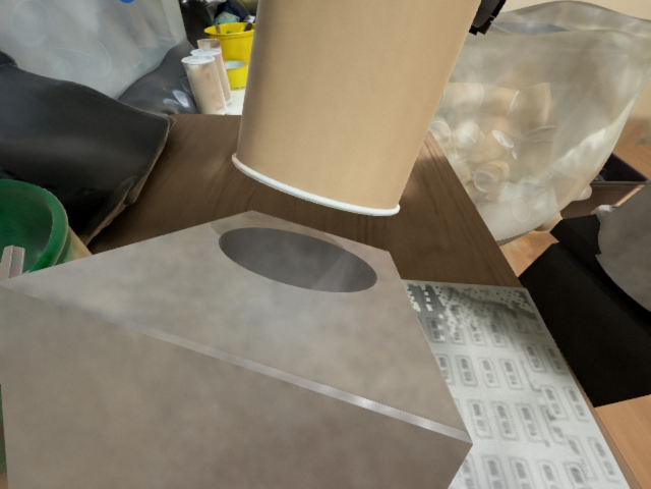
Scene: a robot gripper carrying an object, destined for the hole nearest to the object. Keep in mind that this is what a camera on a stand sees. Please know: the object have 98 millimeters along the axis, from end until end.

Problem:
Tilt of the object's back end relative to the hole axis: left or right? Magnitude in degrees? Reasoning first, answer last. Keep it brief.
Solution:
Leading end at (318, 183)
50 mm back along its center line: (362, 35)
If it were straight, that would be at (356, 42)
The difference has a component of 4.3 px right
At about 2.97 px/mm, that's 4.3 / 2.97 = 1.4 mm
Its back end leans asin(1.4 / 50) = 2° that way, so its leading end points left
Answer: right, 2°
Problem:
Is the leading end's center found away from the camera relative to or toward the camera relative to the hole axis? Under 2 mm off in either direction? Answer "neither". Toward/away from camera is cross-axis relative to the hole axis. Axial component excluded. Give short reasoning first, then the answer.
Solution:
Leading end at (318, 183), hole at (301, 253)
Gap along the axis ≈ 30.3 mm
Pushed straight in, it lands at (300, 253)
Its miss has a component of 0.1 px toward the camera
Scale that way ≈ 0.74 px/mm
Offset = 0.1 / 0.74 = 0.1 mm
Answer: neither
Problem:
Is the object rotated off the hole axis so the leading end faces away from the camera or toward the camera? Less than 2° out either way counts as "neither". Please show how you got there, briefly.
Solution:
If it were straight, the object would be seen about 87° from end-on
It's seen about 80° from end-on
Its back end leans 87 - 80 = 7° toward the camera, so its leading end points away from the camera
Answer: away
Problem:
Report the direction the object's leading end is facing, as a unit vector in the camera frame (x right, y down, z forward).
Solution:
[-0.30, 0.88, 0.38]
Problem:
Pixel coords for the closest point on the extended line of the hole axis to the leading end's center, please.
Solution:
(320, 184)
